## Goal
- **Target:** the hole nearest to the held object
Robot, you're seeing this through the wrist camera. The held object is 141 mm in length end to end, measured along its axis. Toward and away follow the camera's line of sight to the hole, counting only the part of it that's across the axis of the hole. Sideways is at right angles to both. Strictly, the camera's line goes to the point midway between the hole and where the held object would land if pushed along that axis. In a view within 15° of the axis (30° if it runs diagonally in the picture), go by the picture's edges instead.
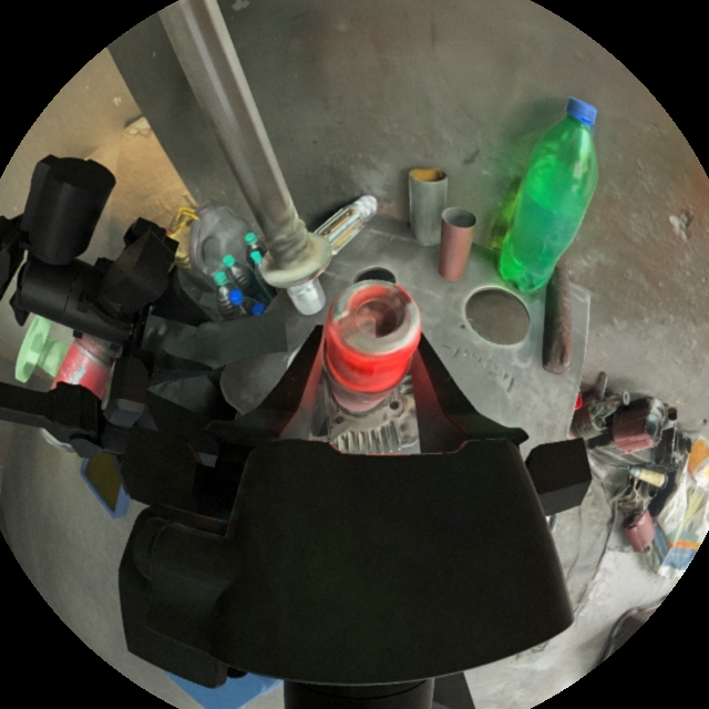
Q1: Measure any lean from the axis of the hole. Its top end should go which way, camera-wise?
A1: Away from the camera.

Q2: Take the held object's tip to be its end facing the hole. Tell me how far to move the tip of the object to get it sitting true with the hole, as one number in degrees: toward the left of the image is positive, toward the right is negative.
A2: -7°
